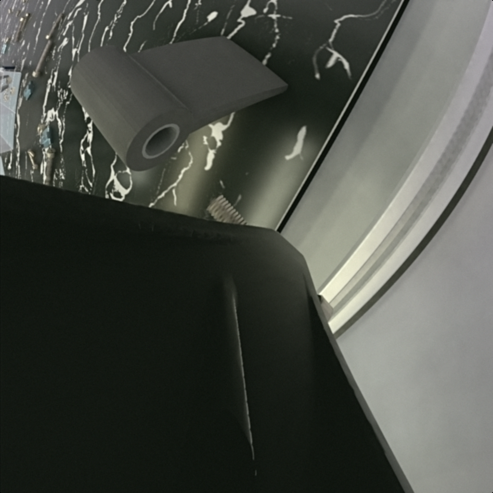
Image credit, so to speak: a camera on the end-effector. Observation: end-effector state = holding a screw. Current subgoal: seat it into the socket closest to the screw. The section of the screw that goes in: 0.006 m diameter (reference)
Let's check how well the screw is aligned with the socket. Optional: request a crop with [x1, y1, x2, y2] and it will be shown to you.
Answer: [110, 80, 270, 240]
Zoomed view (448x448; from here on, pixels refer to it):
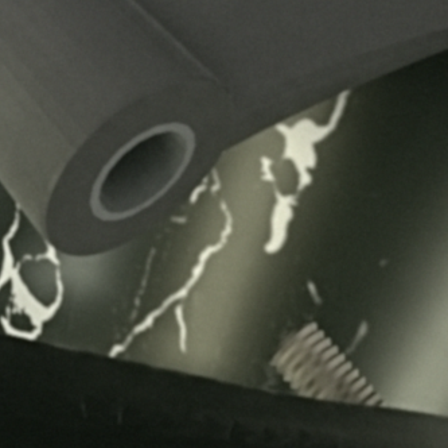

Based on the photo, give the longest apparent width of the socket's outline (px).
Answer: 108

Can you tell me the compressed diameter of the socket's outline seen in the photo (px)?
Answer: 52

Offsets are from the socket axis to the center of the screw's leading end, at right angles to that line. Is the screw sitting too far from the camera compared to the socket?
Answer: No

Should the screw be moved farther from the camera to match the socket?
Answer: Yes

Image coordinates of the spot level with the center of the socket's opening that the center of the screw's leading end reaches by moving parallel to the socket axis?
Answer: (137, 169)

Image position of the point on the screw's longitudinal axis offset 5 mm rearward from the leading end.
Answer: (323, 377)

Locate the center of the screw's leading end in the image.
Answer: (289, 340)

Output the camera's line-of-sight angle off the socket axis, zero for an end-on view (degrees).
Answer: 60

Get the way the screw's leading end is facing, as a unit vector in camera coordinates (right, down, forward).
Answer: [-0.67, -0.74, -0.05]

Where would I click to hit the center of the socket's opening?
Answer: (143, 173)

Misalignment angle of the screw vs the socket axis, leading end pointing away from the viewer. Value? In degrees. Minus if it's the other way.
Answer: -1
